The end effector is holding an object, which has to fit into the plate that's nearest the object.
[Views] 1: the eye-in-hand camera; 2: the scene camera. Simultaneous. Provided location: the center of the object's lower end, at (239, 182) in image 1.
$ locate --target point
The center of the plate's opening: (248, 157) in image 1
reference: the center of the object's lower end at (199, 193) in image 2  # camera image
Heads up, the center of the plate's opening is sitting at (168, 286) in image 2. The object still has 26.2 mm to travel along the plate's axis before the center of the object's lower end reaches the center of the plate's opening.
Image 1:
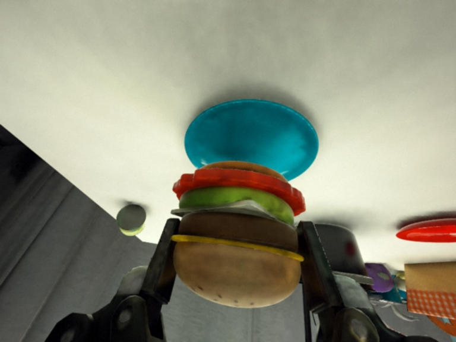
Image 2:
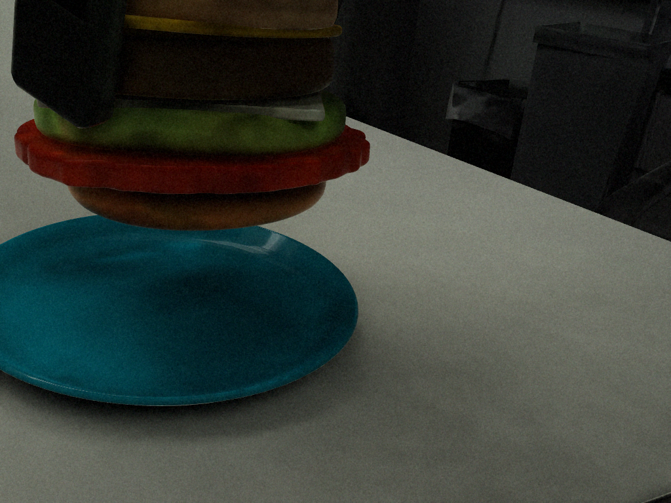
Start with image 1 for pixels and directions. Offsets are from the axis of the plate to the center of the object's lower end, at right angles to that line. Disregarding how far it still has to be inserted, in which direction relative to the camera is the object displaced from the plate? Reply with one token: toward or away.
toward

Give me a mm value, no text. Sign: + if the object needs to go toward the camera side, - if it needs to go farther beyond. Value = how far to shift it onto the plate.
-4

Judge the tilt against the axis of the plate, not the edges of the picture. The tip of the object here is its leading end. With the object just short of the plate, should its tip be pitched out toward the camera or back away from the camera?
Back away from the camera

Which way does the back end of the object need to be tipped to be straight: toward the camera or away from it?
The back end needs to be tipped toward the camera.

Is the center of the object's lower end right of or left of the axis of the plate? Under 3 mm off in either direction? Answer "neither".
Left

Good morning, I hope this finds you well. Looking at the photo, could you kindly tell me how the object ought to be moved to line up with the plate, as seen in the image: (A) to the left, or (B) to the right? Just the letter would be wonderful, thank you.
B

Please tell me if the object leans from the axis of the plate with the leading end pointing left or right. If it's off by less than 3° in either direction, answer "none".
none
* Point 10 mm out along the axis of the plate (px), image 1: (247, 167)
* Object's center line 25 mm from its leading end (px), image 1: (236, 219)
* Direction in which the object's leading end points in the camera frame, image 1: [0.12, -0.88, 0.46]
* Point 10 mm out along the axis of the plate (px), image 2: (170, 251)
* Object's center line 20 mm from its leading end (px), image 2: (198, 114)
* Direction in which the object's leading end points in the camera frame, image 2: [-0.06, 0.93, 0.35]
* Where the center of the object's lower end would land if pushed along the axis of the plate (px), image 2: (193, 286)
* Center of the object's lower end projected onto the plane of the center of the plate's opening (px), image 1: (242, 153)
